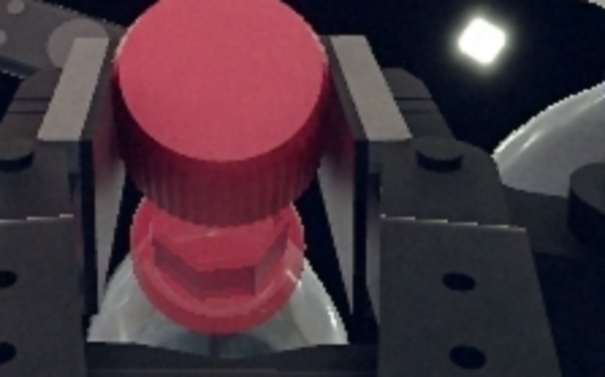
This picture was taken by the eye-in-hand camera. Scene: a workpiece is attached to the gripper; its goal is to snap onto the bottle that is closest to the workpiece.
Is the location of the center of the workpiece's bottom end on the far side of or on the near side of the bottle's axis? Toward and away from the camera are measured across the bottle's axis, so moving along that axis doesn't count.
Near side
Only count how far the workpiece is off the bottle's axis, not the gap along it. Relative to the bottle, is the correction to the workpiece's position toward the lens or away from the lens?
Away from the lens
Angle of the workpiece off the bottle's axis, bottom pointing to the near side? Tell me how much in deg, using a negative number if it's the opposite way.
-1
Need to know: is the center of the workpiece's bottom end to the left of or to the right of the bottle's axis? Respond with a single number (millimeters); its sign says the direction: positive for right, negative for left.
0.4
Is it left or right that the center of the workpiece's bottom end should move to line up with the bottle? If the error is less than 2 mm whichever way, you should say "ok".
ok
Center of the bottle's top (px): (217, 200)
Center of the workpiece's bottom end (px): (220, 125)
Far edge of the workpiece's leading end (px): (222, 35)
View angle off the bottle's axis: 25°
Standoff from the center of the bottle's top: 33.9 mm
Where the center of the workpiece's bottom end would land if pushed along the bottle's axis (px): (219, 226)
